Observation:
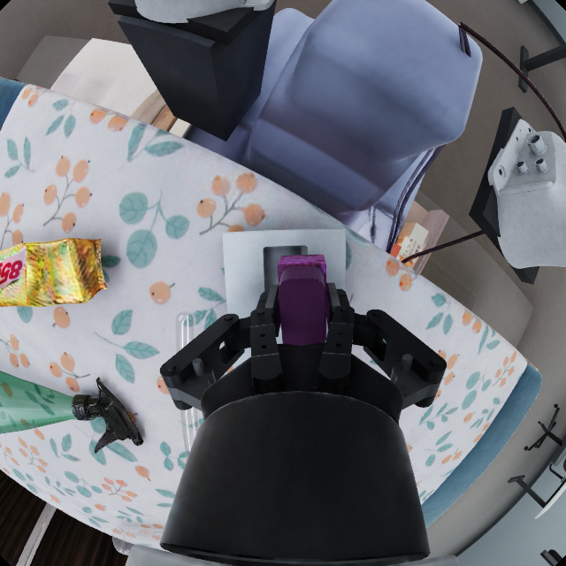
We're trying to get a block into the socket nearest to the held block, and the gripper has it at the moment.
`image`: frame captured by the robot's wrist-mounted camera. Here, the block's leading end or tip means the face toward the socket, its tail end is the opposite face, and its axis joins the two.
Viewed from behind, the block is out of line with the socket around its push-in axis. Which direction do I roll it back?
Clockwise

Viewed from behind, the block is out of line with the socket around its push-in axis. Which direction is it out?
Counterclockwise

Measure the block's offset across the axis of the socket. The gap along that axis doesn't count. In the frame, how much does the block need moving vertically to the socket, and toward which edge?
3.5 mm, toward the top edge

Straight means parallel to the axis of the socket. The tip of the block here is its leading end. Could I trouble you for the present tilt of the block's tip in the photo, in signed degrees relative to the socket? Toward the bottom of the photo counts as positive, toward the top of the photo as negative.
-12°

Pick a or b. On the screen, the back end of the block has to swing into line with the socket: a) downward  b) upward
b

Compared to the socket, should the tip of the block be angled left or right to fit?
Left.

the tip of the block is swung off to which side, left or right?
right

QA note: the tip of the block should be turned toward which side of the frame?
Left

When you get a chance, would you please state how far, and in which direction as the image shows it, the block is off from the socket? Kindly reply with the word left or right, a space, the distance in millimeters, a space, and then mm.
right 11.8 mm

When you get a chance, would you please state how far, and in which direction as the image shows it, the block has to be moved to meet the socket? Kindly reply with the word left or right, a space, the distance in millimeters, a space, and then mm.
left 11.8 mm
